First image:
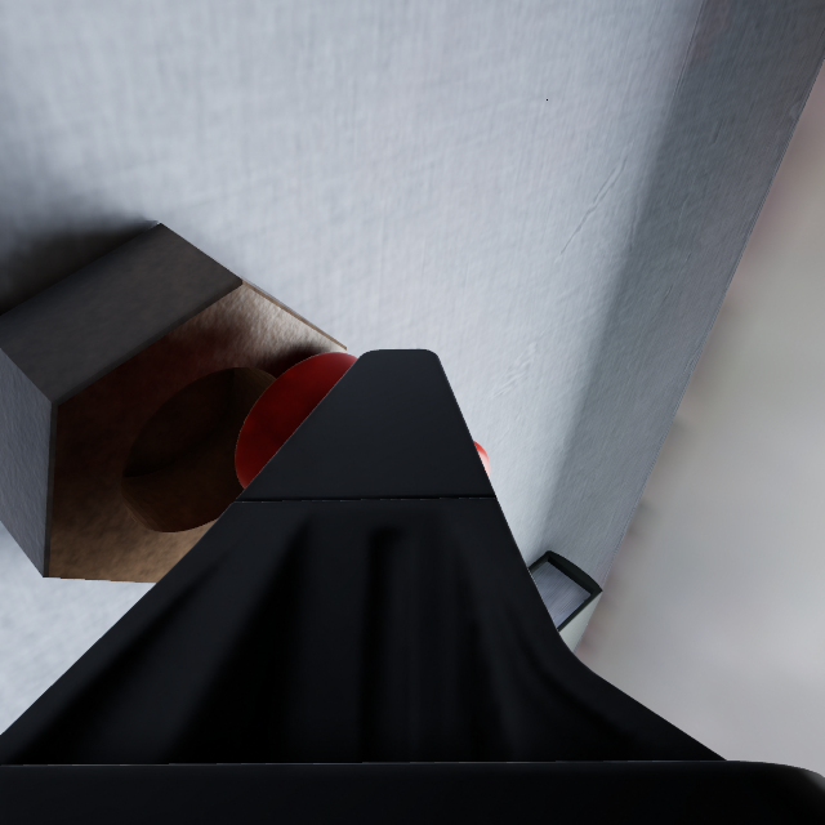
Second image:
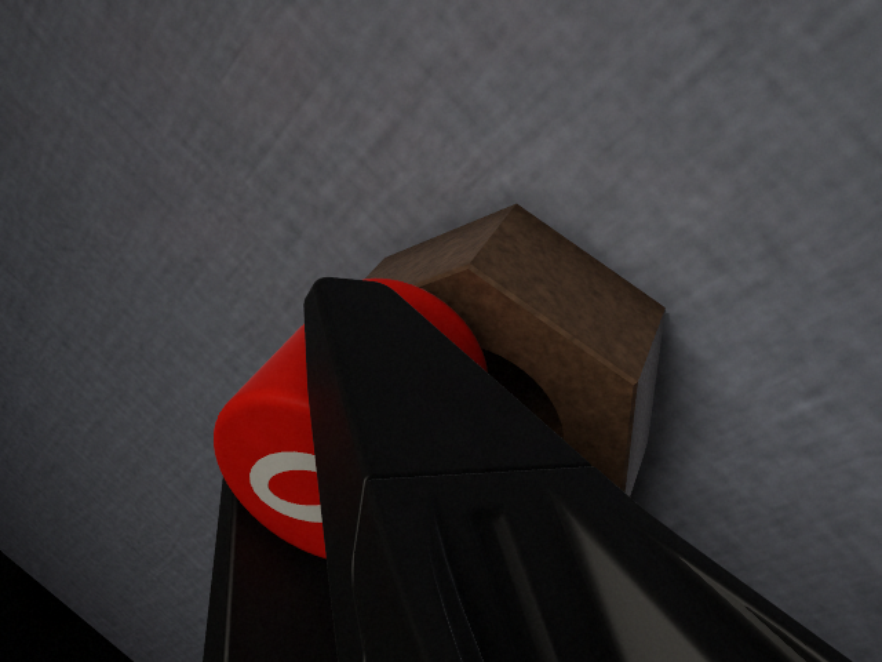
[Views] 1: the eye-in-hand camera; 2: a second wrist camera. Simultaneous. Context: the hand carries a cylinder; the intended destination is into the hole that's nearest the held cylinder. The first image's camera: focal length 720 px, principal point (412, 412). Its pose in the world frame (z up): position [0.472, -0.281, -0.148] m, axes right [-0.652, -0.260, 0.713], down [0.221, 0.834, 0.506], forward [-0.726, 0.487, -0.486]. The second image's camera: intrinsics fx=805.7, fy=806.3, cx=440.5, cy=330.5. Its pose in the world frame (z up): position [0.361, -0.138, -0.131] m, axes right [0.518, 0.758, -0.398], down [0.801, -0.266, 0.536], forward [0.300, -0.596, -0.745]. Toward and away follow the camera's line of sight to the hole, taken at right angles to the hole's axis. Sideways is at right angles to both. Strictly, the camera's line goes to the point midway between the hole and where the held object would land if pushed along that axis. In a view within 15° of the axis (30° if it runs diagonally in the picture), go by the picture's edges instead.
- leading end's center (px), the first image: (303, 424)
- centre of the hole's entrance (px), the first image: (213, 452)
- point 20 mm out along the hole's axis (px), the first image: (295, 528)
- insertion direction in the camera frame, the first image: [-0.71, -0.51, 0.49]
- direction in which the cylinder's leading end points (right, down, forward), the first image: [-0.71, -0.51, 0.49]
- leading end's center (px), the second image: (403, 355)
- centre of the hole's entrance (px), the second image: (472, 421)
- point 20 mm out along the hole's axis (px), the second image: (420, 510)
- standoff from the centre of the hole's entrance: 2.5 mm
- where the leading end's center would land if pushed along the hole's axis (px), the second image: (410, 347)
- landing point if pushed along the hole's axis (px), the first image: (294, 416)
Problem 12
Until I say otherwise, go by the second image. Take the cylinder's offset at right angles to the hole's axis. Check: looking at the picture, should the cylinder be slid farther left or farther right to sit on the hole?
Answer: Farther right
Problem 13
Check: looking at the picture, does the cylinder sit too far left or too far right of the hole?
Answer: Too far left
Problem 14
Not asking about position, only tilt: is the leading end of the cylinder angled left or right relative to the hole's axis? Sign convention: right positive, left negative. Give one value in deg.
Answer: -0.5
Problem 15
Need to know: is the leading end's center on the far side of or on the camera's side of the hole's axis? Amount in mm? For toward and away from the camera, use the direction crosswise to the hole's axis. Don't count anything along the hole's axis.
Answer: camera's side, 5.8 mm
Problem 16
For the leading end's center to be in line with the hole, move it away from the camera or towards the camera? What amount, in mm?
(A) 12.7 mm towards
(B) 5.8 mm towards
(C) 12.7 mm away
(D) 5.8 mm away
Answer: D
